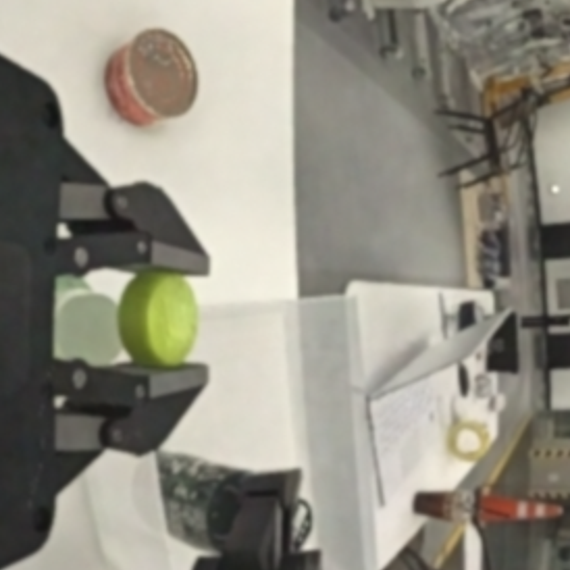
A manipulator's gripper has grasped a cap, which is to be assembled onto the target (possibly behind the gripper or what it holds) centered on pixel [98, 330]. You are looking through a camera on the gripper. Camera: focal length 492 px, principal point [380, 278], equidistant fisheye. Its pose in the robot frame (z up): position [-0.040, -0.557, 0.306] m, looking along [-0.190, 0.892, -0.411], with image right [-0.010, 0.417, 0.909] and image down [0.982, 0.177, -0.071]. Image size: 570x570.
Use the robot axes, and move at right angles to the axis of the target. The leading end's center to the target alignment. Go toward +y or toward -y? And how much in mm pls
2.7 mm -y
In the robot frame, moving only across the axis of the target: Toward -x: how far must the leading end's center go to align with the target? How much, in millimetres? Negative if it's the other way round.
-4.0
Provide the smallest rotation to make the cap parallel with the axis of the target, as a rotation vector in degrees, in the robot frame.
[14, 0, 0]
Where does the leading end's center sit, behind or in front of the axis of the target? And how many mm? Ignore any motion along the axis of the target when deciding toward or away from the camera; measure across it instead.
3.1 mm behind
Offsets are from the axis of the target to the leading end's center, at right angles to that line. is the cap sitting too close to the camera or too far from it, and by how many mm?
too far from the camera, 3.1 mm
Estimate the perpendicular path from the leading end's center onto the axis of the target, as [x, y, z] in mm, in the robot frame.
[4.0, -2.7, 0.0]
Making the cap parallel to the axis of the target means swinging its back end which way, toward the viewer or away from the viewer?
toward
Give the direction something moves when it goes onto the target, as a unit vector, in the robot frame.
[0.00, 0.00, -1.00]
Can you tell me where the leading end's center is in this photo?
[147, 318]
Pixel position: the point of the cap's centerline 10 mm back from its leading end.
[171, 319]
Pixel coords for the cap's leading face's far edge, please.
[173, 318]
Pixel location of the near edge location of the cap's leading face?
[116, 319]
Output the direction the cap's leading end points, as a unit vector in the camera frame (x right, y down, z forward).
[-0.98, 0.02, 0.19]
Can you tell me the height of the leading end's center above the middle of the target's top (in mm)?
25.6
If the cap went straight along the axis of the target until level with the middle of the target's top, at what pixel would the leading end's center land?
[105, 319]
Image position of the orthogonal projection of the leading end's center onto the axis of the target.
[140, 330]
